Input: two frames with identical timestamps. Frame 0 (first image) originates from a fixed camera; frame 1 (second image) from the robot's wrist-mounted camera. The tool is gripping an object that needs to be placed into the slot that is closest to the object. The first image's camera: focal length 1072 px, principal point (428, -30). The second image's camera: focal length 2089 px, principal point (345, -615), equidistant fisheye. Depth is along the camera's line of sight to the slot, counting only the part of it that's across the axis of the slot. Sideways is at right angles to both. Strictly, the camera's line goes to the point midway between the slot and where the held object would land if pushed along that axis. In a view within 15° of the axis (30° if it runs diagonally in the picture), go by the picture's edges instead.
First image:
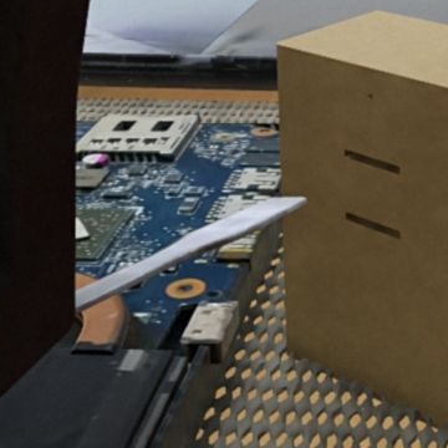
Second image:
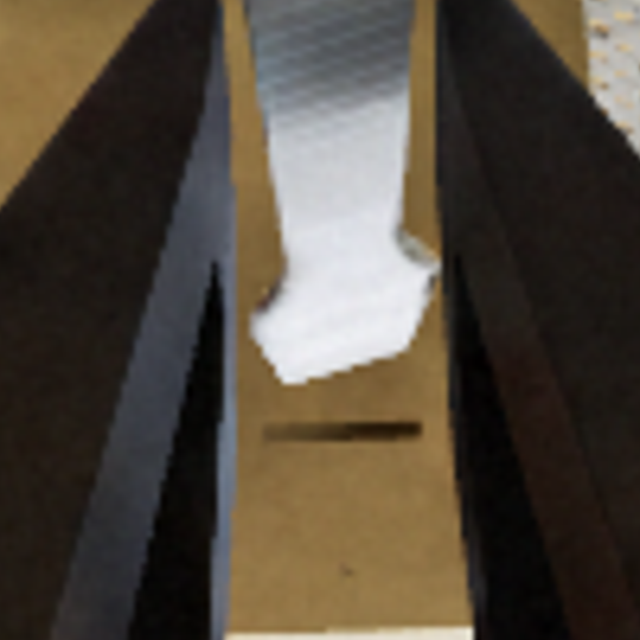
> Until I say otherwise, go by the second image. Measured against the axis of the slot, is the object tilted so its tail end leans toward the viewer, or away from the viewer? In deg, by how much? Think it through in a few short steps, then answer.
Leading end at (346, 364)
50 mm back along its center line: (332, 108)
If it were straight, that would be at (336, 103)
The difference has a component of 4.0 px toward the viewer
At about 15.94 px/mm, that's 4.0 / 15.94 = 0.3 mm
Its tail end leans asin(0.3 / 50) = 0° that way
Answer: 0°
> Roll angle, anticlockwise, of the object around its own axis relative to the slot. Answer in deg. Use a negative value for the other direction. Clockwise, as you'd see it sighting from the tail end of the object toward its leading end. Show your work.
Across its leading end, its midline runs from (285, 384) to (406, 344)
Matched to the slot, that would run from (281, 366) to (410, 362)
So it's rolled about 18° anticlockwise
Answer: 18
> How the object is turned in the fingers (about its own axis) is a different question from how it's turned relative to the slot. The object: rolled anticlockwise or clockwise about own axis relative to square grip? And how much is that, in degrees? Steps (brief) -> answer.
Across its leading end, its midline runs from (285, 384) to (406, 344)
Square in the fingers, that would run from (281, 366) to (410, 362)
So it's rolled about 18° anticlockwise
Answer: anticlockwise, 18°
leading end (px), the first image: (292, 198)
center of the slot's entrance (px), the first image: (371, 161)
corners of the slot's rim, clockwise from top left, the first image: (344, 148), (400, 166), (400, 175), (344, 156)
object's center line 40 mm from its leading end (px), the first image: (91, 295)
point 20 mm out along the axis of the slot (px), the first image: (294, 199)
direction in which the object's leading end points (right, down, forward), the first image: [0.61, -0.17, 0.78]
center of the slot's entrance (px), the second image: (342, 432)
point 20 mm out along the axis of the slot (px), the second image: (338, 365)
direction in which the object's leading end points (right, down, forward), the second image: [0.02, 0.69, 0.72]
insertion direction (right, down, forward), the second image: [0.01, 0.70, 0.72]
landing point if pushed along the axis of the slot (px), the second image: (348, 430)
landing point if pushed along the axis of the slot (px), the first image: (369, 161)
